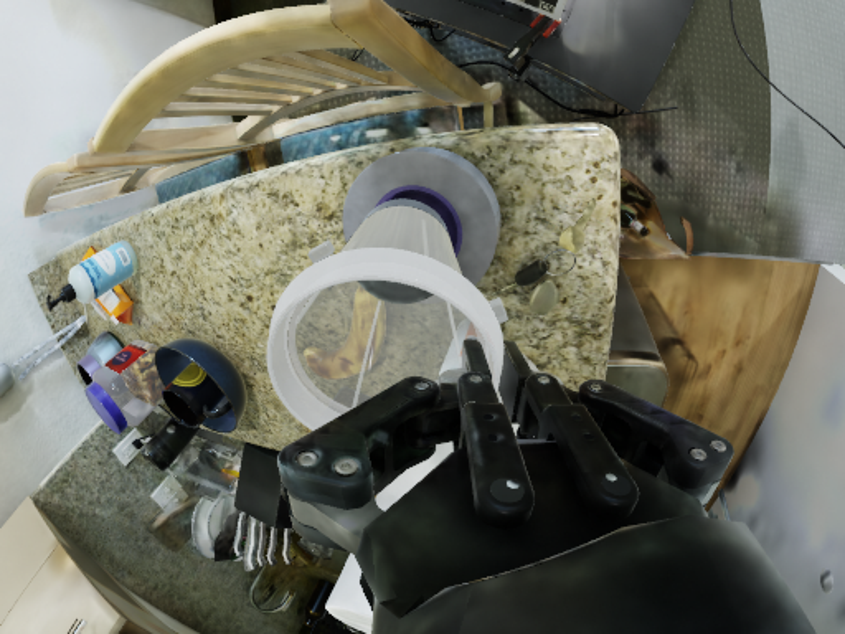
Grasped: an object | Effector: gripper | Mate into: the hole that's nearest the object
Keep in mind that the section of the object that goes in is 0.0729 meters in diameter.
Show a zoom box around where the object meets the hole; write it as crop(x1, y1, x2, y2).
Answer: crop(170, 120, 500, 450)
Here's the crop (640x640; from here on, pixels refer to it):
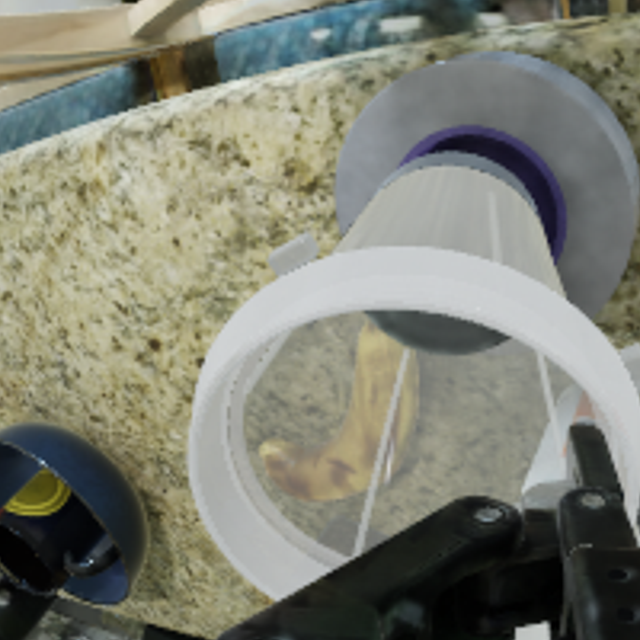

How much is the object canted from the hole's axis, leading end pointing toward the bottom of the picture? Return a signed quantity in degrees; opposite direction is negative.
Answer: -1

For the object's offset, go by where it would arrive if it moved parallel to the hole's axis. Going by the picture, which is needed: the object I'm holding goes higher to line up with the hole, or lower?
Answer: lower

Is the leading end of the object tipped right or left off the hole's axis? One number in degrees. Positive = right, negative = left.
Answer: -16

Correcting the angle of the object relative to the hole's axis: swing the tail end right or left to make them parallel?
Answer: Left

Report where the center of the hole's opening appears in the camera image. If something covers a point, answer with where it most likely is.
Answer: (475, 216)

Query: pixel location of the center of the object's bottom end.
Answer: (453, 236)

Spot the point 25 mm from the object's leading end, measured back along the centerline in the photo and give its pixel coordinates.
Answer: (449, 260)

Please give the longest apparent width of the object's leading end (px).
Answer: 175

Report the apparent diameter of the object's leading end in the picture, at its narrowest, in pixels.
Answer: 162

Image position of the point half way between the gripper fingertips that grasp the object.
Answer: (615, 464)

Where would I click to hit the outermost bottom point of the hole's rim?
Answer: (475, 292)

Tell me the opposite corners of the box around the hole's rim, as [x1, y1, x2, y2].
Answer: [397, 134, 557, 293]

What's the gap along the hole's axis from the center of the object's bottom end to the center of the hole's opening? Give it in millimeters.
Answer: Hard to tell at this size: roughly 21 to 55 mm. A closer look would settle it.

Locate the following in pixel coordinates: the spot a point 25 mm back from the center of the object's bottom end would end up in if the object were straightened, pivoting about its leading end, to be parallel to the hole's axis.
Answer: (431, 258)

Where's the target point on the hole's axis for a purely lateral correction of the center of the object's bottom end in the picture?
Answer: (448, 243)

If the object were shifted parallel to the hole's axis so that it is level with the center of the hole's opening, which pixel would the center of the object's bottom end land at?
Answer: (479, 209)
